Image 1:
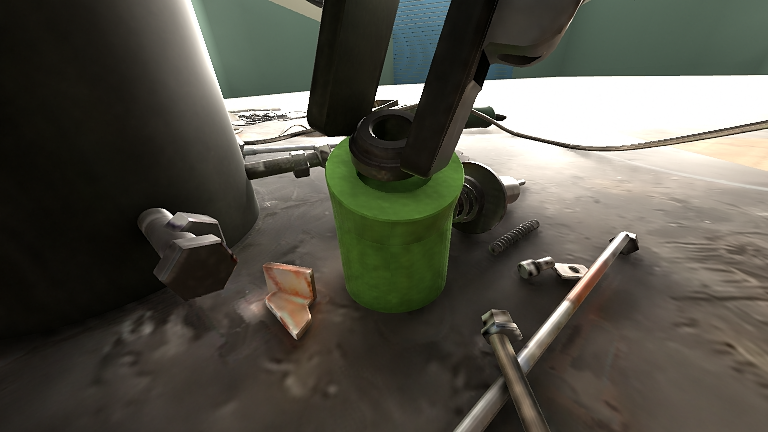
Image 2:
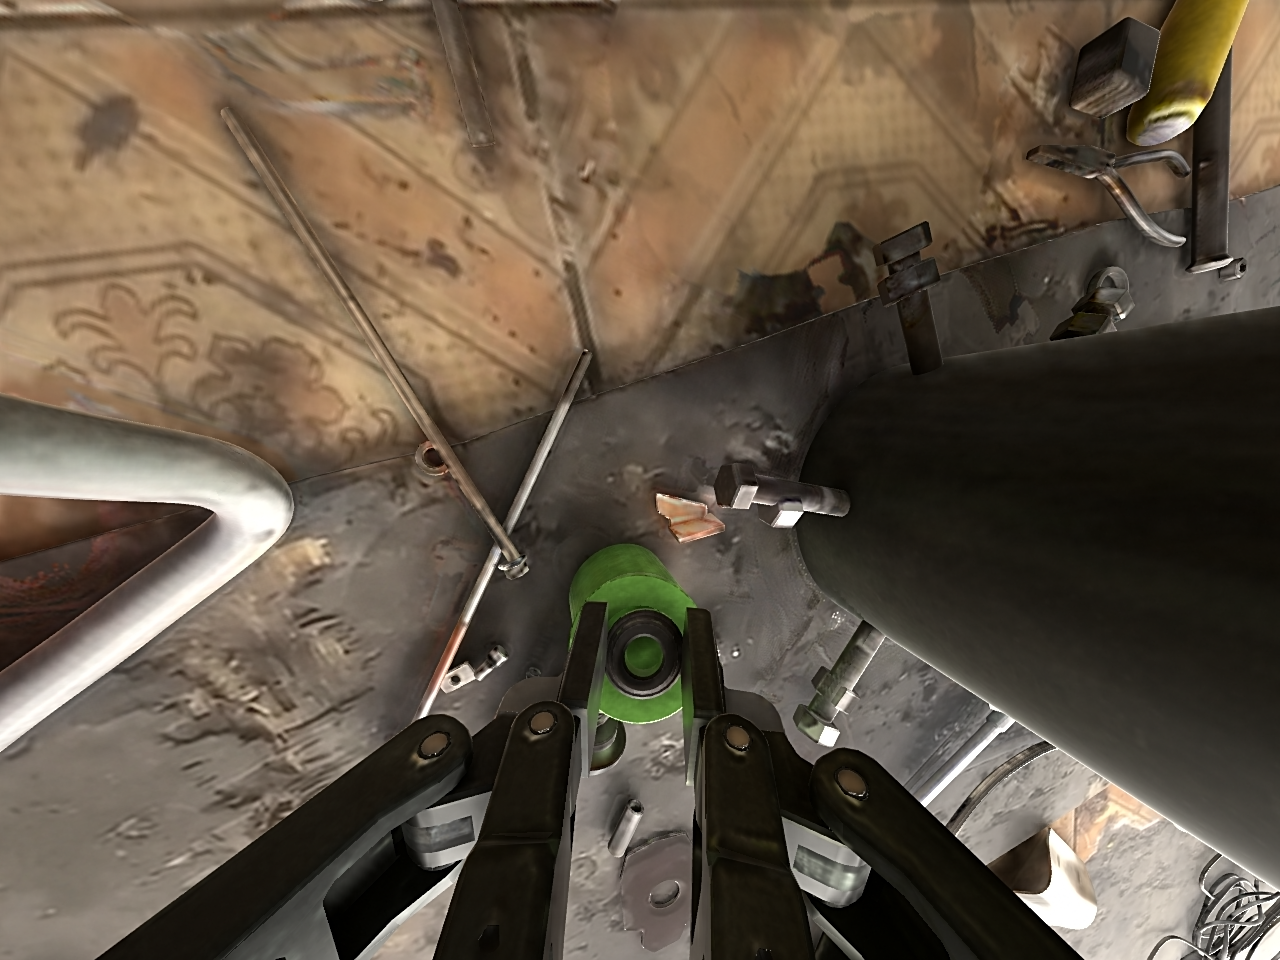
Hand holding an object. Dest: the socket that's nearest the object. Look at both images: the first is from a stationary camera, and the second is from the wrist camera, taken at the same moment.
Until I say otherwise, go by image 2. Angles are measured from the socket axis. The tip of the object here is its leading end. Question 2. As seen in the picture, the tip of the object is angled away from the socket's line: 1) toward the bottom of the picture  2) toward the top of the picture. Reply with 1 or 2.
1
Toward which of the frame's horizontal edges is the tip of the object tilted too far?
Toward the bottom edge
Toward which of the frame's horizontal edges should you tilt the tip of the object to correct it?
Toward the top edge
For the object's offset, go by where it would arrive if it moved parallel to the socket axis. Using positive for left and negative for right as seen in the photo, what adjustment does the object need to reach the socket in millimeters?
+2 mm
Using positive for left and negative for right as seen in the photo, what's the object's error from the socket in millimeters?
-2 mm
